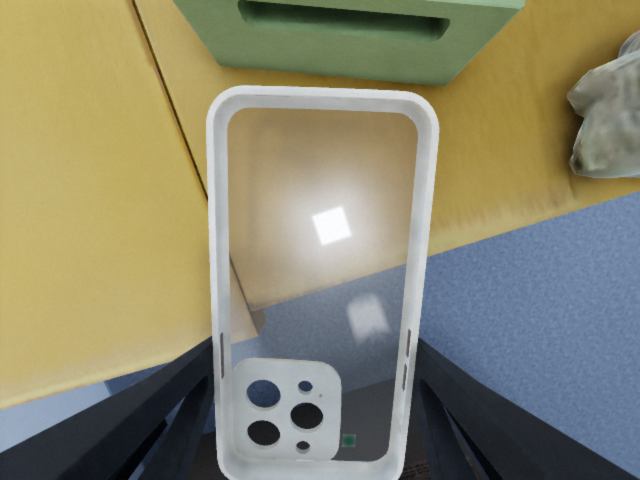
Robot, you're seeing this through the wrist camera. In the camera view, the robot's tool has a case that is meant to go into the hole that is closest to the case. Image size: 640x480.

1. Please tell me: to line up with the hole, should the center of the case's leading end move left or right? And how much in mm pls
Right, 4.7 mm
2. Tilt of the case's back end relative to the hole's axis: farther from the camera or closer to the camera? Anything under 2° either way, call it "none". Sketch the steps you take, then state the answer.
If it were straight, the case would be seen about 67° from end-on
It's seen about 71° from end-on
Its back end leans 71 - 67 = 4° farther from the camera, so its leading end points closer to the camera
Answer: Farther
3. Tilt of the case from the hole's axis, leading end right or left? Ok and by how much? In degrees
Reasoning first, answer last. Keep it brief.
Leading end at [323, 90]
50 mm back along its center line: [318, 242]
If it were straight, that would be at [310, 243]
The difference has a component of 7.8 px right
At about 2.86 px/mm, that's 7.8 / 2.86 = 2.7 mm
Its back end leans asin(2.7 / 50) = 3° that way, so its leading end points left
Answer: Left, 3°
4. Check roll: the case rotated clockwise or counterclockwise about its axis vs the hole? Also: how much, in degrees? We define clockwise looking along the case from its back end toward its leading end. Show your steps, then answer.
Across its leading end, its midline runs from [229, 87] to [417, 93]
Matched to the hole, that would run from [229, 87] to [417, 93]
So it's rolled about 0°
Answer: 0°
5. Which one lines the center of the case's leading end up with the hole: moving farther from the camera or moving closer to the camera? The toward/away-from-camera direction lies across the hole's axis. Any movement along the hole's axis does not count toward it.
Farther
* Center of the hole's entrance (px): [342, 22]
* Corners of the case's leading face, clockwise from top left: [224, 81], [422, 88], [412, 98], [234, 92]
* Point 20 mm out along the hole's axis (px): [337, 77]
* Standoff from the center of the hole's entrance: 33.9 mm
